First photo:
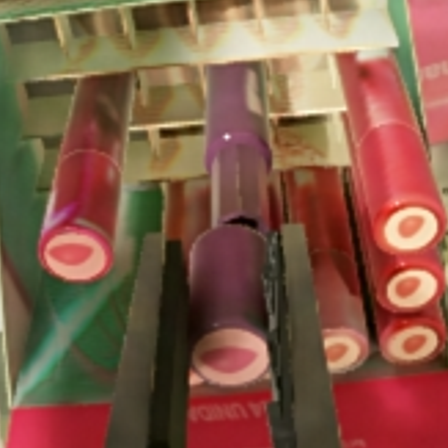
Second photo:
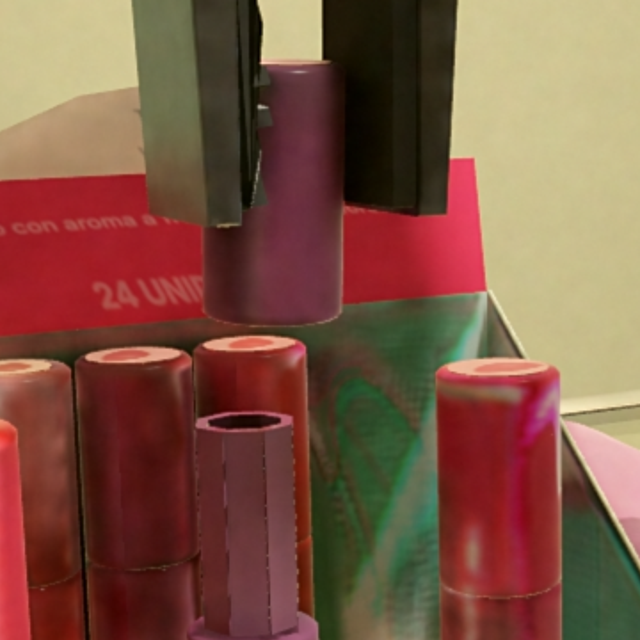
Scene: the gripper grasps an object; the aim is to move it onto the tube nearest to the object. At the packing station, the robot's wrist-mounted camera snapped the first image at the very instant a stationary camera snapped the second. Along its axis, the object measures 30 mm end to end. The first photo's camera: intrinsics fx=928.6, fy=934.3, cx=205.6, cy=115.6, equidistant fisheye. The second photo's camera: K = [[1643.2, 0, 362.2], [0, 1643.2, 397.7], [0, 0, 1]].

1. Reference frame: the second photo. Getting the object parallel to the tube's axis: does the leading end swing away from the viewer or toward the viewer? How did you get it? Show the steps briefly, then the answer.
If it were straight, the object would be seen about 82° from end-on
It's seen about 78° from end-on
Its rear end leans 82 - 78 = 4° toward the viewer, so its leading end points away from the viewer
Final answer: toward

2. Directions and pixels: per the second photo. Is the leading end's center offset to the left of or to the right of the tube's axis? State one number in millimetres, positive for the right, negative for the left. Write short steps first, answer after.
Leading end at (272, 313), tube at (244, 421)
Gap along the axis ≈ 14.2 mm
Pushed straight on, it lands at (276, 427)
Its miss has a component of 31.3 px to the right
Scale that way ≈ 8.02 px/mm
Offset = 31.3 / 8.02 = 3.9 mm
Final answer: 3.9

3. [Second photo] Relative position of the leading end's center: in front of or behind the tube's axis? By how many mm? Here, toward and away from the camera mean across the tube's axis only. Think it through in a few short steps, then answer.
The second photo: leading end at (272, 313), tube at (244, 421)
The first photo: leading end at (231, 256), tube at (241, 233)
Let g be the gap along the axis, d the offset away from the second photo's camera, and s the offset to the right in the second photo
s ≈ 3.9 mm
In the second photo it looks 13.0 mm out along the axis: 0.98 g + 0.2 d = 13.0
In the first photo it looks 4.7 mm out along the axis: 0.64 g + 0.72 d - 0.25 s = 4.7
Solving: g = 14.2 mm, d = -4.8 mm
Final answer: 4.8 mm in front
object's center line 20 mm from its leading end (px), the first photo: (231, 320)
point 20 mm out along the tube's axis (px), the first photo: (243, 295)
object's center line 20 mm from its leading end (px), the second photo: (272, 148)
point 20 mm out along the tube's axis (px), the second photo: (238, 263)
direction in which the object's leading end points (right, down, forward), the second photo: [-0.02, 0.97, 0.25]
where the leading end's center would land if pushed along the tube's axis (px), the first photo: (230, 213)
